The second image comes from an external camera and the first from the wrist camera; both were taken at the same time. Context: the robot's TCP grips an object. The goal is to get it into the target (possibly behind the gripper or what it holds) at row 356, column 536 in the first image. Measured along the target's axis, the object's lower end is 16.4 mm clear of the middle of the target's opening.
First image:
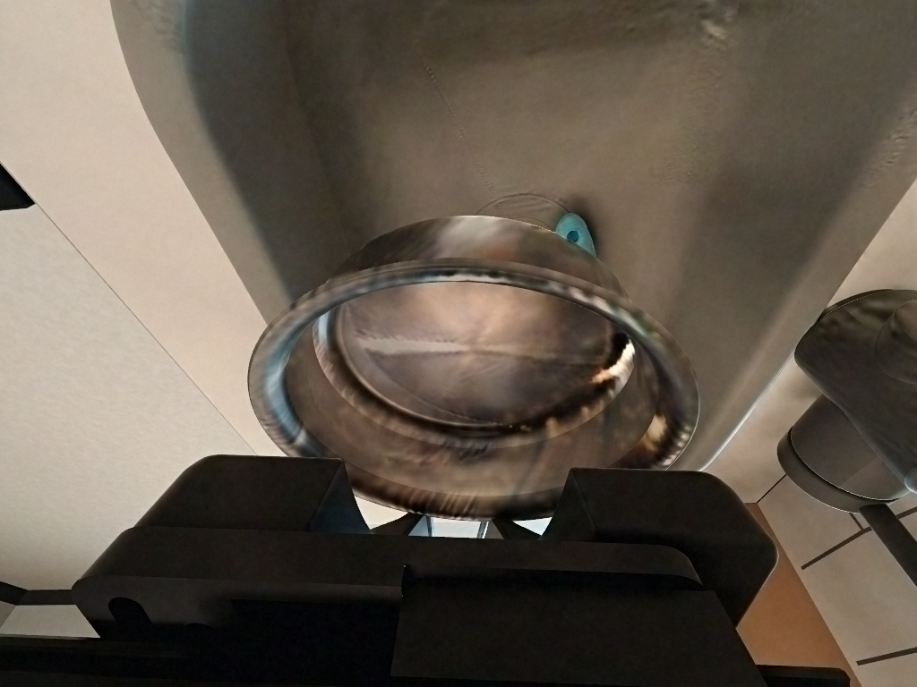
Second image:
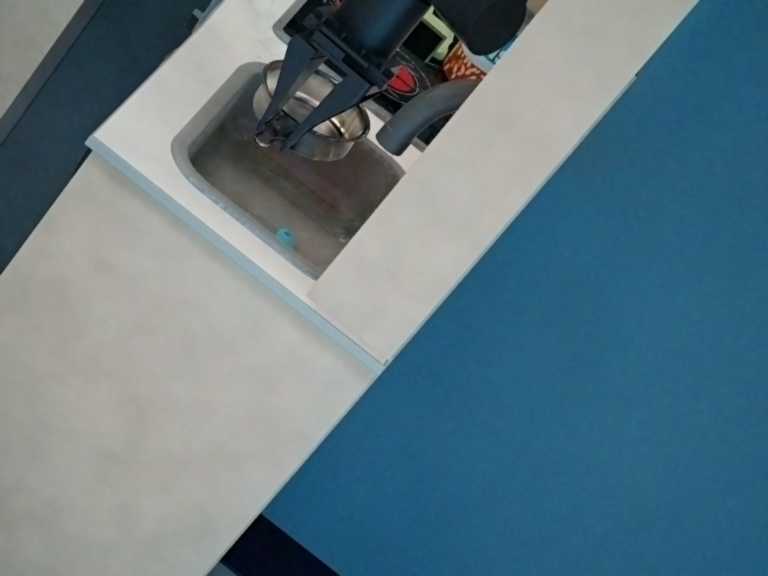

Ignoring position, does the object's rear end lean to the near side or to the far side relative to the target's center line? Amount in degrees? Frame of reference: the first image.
far side, 1°
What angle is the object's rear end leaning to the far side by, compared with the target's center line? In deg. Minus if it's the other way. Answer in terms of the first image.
1
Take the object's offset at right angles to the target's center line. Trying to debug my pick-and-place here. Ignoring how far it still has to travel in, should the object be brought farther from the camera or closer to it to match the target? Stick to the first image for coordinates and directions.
Farther
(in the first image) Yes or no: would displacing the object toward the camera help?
No
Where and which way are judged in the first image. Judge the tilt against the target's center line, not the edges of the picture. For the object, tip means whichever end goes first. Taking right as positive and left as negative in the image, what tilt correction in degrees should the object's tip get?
-5°
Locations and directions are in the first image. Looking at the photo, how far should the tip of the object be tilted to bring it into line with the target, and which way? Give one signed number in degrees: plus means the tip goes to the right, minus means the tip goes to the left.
-5°
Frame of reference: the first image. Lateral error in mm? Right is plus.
-20.6 mm
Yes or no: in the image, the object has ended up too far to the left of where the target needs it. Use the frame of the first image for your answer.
Yes
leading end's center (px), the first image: (471, 349)
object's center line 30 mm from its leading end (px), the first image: (463, 440)
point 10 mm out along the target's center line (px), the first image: (540, 377)
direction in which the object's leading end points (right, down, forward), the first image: [0.09, -0.70, 0.71]
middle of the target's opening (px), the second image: (301, 169)
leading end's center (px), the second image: (298, 128)
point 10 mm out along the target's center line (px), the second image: (308, 160)
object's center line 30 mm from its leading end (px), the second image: (316, 100)
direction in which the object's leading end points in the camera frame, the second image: [-0.50, 0.71, 0.50]
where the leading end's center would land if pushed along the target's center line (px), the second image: (287, 142)
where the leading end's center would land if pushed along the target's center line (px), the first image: (470, 314)
